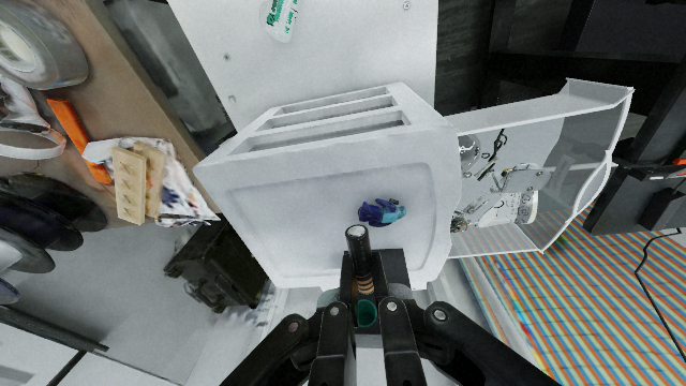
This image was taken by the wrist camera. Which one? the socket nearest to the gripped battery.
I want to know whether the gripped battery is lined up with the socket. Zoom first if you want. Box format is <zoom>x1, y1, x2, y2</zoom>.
<zoom>300, 230, 430, 360</zoom>
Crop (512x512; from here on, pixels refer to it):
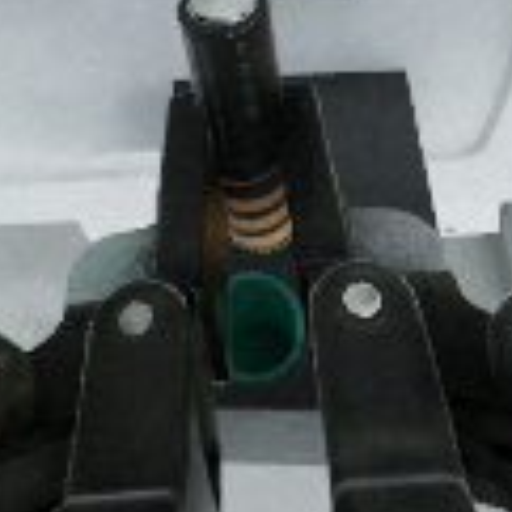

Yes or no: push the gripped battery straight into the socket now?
No. Tilt the gripped battery's tail end 8 deg closer to the camera, pivoting on its leading end. Move the gripped battery 5.9 mm left and 4.1 mm closer to the camera. Then slide it straight in.

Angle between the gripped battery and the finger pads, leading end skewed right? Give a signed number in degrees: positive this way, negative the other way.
0
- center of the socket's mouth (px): [252, 324]
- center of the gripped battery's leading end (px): [264, 222]
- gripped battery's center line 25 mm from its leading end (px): [244, 123]
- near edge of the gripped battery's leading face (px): [271, 255]
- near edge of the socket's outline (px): [261, 374]
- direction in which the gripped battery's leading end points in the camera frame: [0.18, 0.87, 0.46]
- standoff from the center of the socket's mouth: 28.7 mm
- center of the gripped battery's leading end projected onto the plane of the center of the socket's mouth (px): [277, 297]
